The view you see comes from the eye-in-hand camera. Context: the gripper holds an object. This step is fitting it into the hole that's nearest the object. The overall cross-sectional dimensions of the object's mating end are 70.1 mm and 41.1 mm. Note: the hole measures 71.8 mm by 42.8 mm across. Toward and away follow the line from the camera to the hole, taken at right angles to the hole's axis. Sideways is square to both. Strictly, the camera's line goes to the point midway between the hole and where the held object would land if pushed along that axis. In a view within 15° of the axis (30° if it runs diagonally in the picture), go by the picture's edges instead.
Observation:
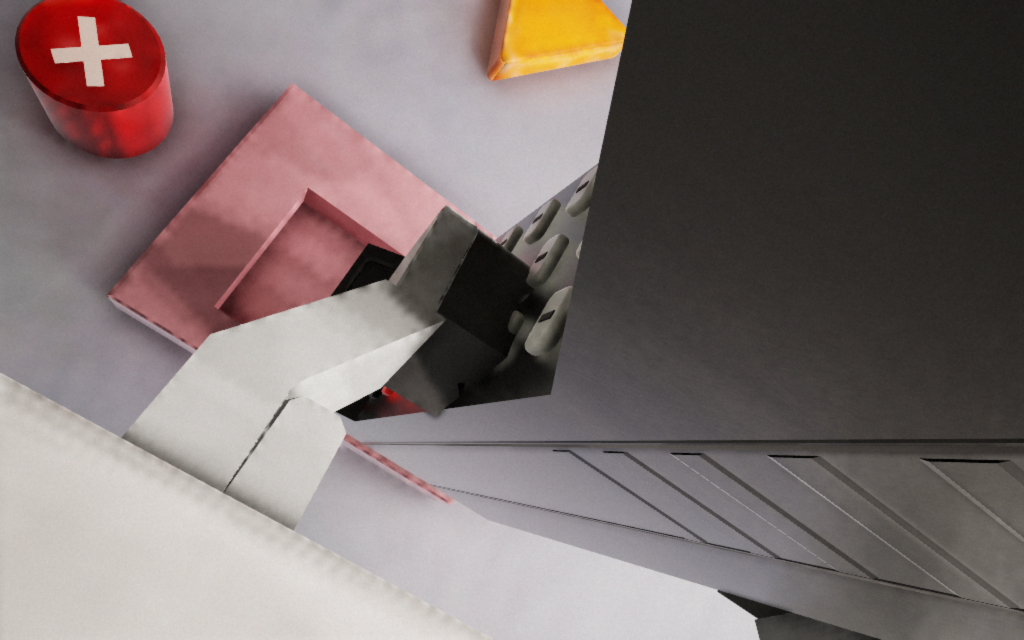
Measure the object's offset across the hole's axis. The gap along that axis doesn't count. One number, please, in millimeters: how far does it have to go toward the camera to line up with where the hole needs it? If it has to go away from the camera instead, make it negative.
+2 mm
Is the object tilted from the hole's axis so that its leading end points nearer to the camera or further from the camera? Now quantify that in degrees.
0.5 deg further
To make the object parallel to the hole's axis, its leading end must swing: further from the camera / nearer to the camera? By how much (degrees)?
0.5 deg nearer
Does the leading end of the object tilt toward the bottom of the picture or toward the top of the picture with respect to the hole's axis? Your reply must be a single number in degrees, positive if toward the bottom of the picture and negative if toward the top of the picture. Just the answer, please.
1.1
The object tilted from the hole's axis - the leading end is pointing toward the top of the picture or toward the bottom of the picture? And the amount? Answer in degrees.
1.1 deg down
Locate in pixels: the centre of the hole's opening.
[372, 318]
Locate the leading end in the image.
[423, 392]
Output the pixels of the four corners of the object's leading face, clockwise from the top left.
[359, 262], [553, 396], [488, 520], [269, 387]
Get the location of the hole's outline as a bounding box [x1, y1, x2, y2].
[213, 187, 505, 447]
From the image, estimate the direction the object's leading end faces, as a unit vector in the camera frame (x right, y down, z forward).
[-0.39, 0.17, 0.90]
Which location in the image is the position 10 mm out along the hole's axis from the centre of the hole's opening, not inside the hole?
[380, 312]
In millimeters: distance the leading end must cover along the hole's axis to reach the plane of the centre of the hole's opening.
9 mm
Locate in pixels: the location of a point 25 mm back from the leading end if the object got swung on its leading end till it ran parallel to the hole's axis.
[453, 386]
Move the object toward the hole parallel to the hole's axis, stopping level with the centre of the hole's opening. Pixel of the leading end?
[415, 393]
